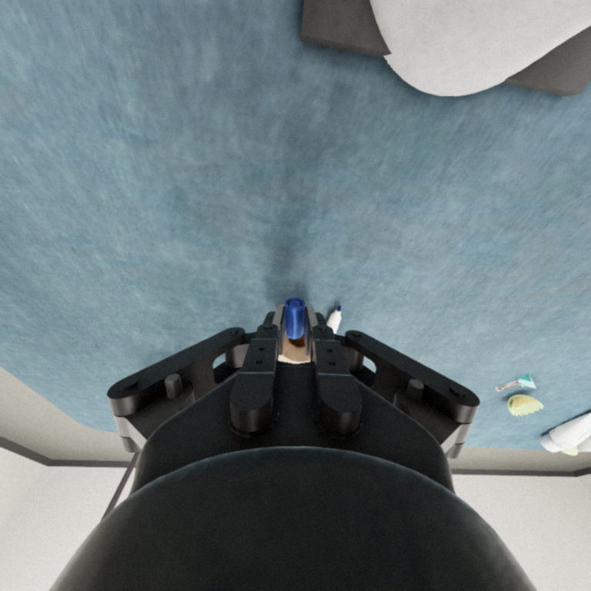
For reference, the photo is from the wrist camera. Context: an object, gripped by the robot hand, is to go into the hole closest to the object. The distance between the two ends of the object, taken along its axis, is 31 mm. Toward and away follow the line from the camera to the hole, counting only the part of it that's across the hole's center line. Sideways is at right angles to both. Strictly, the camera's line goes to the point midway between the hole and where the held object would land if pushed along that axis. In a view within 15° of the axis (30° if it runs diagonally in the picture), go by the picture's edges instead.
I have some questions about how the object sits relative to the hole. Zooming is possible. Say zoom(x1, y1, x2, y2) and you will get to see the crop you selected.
zoom(250, 260, 350, 360)
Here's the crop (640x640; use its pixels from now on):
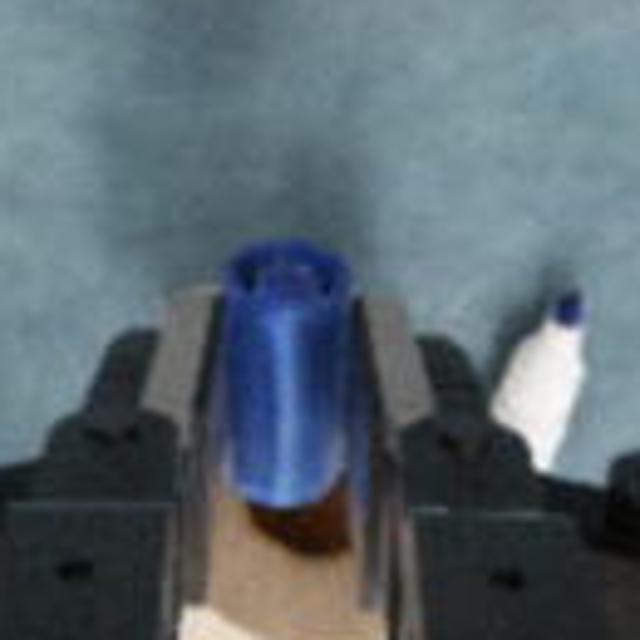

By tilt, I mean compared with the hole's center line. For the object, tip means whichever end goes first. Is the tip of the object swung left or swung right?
It's swung right.

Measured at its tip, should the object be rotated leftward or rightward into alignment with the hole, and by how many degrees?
Leftward, 15°

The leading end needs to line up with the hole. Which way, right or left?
Right

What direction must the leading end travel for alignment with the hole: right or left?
Right

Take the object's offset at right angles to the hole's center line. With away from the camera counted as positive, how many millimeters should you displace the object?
1.9 mm

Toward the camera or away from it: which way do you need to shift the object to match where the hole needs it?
Away

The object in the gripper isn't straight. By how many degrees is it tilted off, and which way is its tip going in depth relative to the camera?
22°, tip toward the camera

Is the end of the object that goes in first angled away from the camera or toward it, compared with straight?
toward
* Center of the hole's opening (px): (315, 484)
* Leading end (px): (282, 468)
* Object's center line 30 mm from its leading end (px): (287, 279)
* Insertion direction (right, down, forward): [-0.15, 0.56, 0.81]
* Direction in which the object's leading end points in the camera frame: [-0.02, 0.87, 0.50]
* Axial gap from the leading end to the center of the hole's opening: 4.7 mm
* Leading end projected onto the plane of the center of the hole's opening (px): (276, 482)
